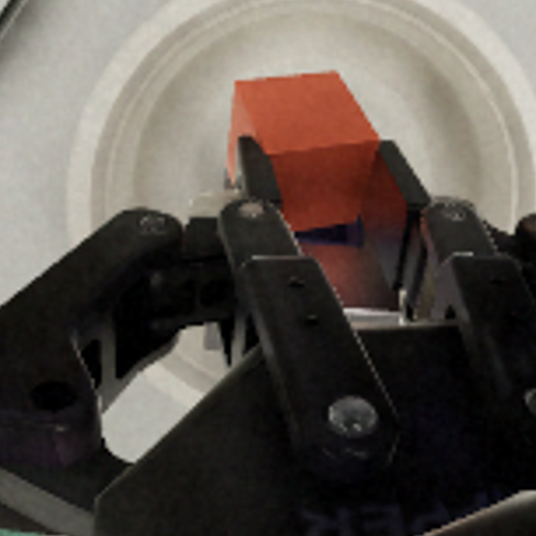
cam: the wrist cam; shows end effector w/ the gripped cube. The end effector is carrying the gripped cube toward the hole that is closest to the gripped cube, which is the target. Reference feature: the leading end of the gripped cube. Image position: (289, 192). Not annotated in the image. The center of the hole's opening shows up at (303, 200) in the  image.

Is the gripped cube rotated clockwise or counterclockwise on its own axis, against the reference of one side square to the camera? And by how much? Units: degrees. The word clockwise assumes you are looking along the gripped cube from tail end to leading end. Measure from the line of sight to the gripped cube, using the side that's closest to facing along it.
counterclockwise, 26 degrees
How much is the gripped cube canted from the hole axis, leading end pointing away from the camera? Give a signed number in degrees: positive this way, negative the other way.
2
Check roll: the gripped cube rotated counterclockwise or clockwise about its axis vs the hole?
counterclockwise
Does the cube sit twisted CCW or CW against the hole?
It sits twisted 20° CCW.
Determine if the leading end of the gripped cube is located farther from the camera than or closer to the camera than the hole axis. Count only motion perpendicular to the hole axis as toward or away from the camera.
closer
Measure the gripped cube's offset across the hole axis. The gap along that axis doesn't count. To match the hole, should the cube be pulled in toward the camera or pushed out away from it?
Pushed out
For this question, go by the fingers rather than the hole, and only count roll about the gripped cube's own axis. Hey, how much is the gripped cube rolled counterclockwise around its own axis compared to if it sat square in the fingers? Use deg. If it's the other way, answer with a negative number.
13
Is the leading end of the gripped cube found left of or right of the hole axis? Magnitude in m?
left, 0.0041 m
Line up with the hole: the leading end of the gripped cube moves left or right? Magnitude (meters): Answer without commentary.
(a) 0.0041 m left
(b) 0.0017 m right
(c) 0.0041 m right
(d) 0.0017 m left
c
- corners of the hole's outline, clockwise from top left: (253, 161), (352, 170), (358, 243), (246, 234)
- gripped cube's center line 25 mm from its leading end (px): (302, 120)
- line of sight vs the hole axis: 48 degrees
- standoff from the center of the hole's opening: 0.0046 m
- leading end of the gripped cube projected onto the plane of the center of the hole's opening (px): (287, 204)
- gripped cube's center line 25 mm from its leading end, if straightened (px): (300, 118)
